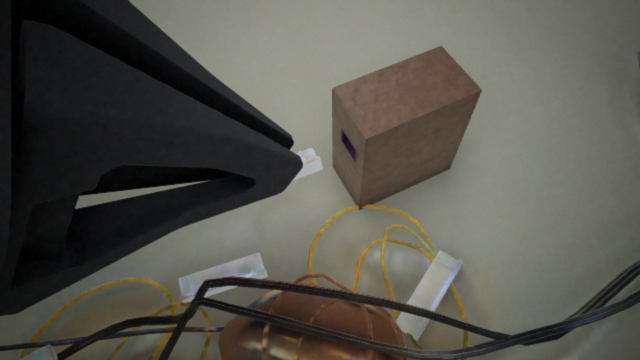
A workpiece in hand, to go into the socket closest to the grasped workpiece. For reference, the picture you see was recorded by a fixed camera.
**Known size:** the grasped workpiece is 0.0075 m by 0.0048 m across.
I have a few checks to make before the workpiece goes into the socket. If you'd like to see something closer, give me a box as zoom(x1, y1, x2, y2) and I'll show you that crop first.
zoom(290, 100, 390, 200)
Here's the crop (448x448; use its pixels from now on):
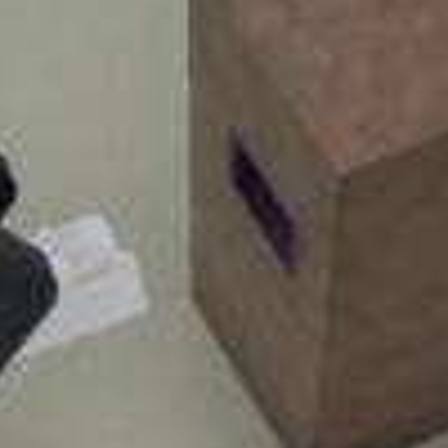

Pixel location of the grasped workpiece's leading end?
[127, 256]

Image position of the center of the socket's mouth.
[262, 203]

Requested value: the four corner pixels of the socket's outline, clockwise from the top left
[235, 135], [293, 224], [289, 271], [234, 184]

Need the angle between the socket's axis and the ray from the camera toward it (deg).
73

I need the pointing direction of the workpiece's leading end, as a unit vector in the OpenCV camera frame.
[0.93, -0.35, 0.10]

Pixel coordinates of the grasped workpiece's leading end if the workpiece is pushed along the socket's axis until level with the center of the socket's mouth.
[259, 200]

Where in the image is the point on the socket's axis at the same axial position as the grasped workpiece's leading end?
[130, 259]

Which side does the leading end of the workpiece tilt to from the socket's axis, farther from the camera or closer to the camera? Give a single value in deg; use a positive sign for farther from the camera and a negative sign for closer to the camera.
-6

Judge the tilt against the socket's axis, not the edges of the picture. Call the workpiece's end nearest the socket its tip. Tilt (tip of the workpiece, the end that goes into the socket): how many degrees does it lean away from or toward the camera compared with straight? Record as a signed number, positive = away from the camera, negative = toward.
-6°

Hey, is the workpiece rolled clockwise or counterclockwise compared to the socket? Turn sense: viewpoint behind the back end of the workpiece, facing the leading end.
counterclockwise
